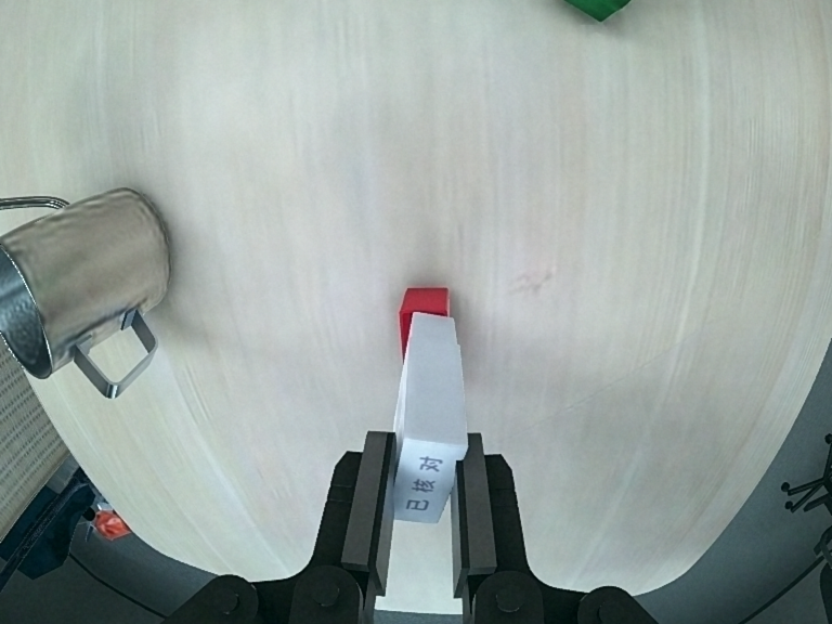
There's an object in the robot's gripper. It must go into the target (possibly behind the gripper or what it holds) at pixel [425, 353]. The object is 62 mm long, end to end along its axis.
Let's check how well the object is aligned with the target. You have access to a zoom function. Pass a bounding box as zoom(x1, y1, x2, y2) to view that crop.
zoom(250, 240, 570, 560)
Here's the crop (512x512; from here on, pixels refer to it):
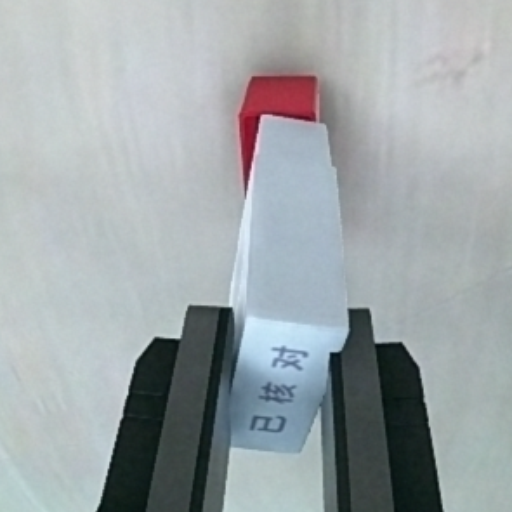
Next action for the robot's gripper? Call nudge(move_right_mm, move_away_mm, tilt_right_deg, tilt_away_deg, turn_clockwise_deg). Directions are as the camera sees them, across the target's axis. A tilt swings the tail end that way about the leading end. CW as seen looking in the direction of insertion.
nudge(-0.2, 0.1, -4, 1, -12)
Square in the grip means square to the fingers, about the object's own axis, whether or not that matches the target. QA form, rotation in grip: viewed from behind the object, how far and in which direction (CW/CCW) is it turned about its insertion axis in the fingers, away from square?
10° CW
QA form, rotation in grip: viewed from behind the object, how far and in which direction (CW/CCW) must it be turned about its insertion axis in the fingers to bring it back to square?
10° CCW
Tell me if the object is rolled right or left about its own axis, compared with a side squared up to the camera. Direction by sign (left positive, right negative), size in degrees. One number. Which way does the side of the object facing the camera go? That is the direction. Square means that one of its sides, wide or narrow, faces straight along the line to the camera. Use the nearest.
-9
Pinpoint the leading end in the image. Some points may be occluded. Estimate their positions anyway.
(280, 183)
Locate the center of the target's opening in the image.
(280, 181)
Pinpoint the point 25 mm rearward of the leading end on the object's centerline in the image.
(279, 249)
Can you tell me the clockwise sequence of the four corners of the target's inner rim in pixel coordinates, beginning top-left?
(242, 115), (312, 114), (313, 240), (251, 239)
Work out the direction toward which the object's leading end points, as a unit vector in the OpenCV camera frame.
[0.03, -0.43, 0.90]
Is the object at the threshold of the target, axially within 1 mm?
Yes
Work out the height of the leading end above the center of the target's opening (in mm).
0.9
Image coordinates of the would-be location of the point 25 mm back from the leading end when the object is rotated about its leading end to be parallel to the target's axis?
(271, 249)
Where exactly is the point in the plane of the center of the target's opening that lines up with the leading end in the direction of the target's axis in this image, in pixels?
(281, 181)
